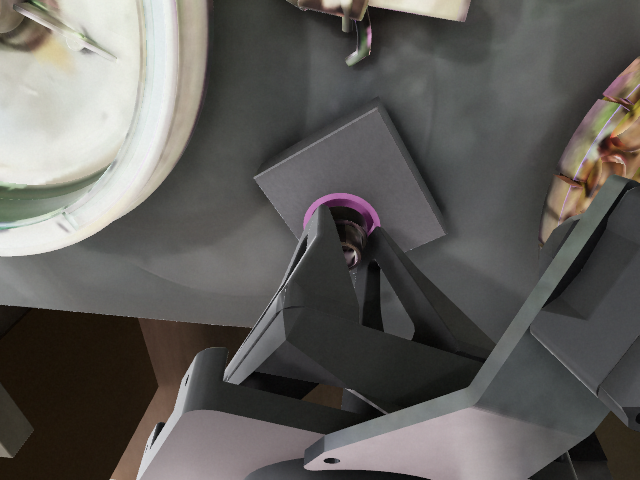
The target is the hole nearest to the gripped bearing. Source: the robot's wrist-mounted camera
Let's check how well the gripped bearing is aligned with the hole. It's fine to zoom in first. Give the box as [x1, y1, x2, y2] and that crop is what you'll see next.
[270, 150, 390, 270]
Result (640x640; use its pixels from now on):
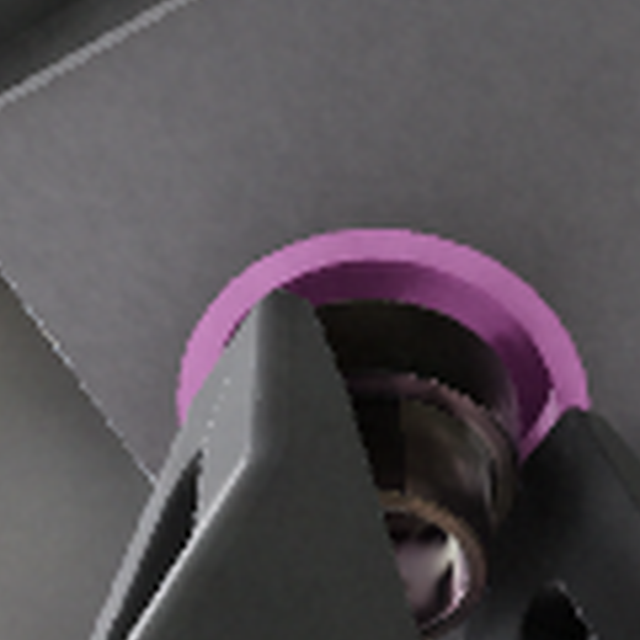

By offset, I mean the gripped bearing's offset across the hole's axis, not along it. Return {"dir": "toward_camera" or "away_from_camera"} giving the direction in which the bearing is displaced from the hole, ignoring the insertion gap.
{"dir": "toward_camera"}

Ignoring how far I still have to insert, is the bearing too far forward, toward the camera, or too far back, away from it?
It's too far forward.

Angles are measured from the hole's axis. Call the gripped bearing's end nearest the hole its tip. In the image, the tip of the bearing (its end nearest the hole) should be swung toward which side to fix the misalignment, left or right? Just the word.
right

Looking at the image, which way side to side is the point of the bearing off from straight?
Left

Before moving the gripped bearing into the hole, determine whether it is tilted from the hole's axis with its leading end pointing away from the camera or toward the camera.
Toward
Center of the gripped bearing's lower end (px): (367, 410)
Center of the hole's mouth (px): (381, 415)
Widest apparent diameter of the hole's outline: 349 px
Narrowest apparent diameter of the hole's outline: 298 px
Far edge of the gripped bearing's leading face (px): (347, 516)
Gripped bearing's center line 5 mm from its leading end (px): (368, 451)
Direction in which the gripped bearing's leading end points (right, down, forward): [0.01, -0.69, 0.72]
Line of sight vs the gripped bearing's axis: 42°
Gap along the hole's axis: 6 mm
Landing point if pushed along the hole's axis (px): (373, 373)
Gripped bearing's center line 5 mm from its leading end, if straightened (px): (362, 441)
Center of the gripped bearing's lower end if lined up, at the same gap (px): (376, 452)
